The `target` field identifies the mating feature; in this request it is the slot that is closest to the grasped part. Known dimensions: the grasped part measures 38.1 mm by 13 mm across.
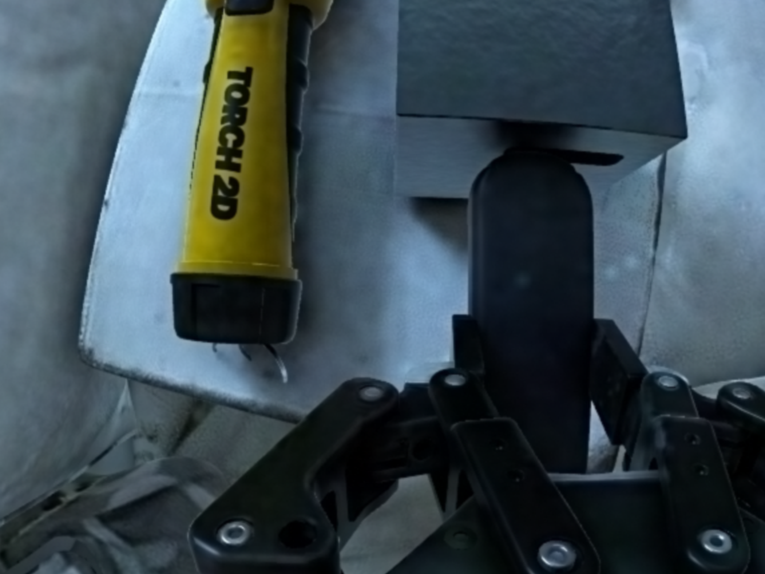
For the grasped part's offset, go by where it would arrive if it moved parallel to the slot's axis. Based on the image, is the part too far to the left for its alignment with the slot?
Yes
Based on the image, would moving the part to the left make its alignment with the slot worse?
Yes
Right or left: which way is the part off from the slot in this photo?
It's off to the left.
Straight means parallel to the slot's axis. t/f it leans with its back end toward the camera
false
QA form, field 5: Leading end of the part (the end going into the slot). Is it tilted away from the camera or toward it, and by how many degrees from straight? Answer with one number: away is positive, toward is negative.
-3°
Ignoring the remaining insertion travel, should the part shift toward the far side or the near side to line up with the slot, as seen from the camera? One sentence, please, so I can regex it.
It should shift toward the far side.
